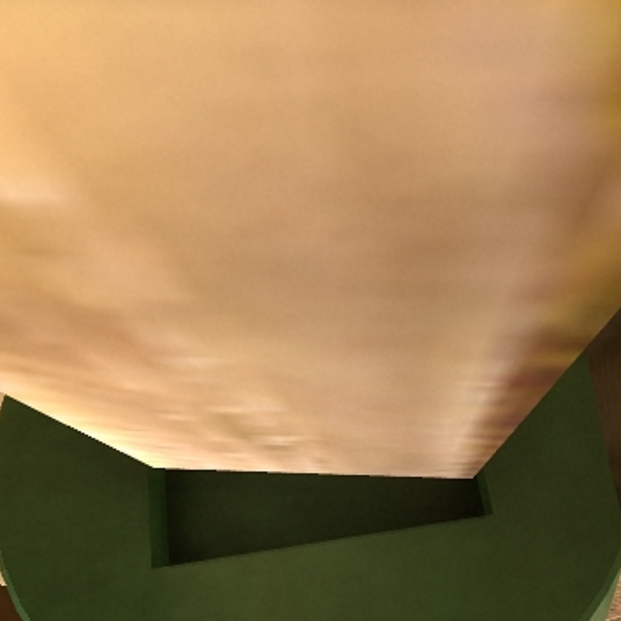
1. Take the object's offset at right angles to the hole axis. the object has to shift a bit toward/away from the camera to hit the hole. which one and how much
toward, 3.2 mm
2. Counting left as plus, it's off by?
-4.1 mm
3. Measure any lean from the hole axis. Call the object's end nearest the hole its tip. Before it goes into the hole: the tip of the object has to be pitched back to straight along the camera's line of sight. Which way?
Toward the lens
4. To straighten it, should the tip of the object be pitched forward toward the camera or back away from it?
The tip should be pitched forward toward the camera.
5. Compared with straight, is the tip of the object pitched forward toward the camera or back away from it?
The tip is pitched back away from the camera.
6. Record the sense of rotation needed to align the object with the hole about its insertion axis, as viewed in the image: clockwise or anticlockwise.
anticlockwise
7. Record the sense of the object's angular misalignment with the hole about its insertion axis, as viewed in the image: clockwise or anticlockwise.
clockwise
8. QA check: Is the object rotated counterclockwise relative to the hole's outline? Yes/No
No
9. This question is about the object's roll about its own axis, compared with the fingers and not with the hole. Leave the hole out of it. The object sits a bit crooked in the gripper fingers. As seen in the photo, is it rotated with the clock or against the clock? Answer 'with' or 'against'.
with
